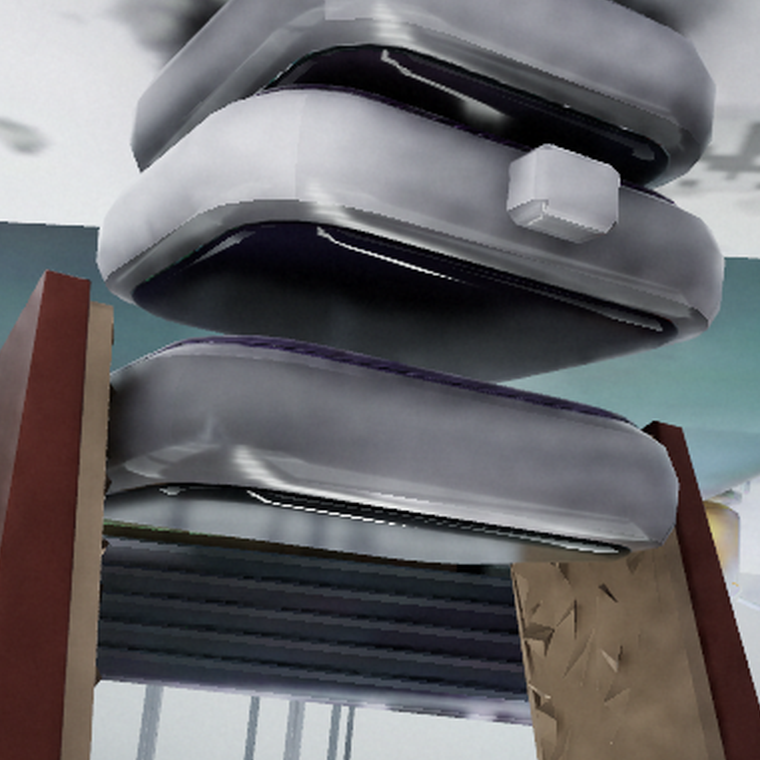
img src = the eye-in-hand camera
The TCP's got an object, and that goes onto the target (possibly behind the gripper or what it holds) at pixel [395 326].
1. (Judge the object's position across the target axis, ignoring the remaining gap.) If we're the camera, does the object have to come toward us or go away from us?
toward us

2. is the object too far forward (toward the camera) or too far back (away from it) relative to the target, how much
too far back, 2 mm

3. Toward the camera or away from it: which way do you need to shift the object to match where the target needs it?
Toward

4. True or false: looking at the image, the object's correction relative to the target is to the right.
True

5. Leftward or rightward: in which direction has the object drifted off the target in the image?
Leftward

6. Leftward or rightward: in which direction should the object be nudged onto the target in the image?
Rightward
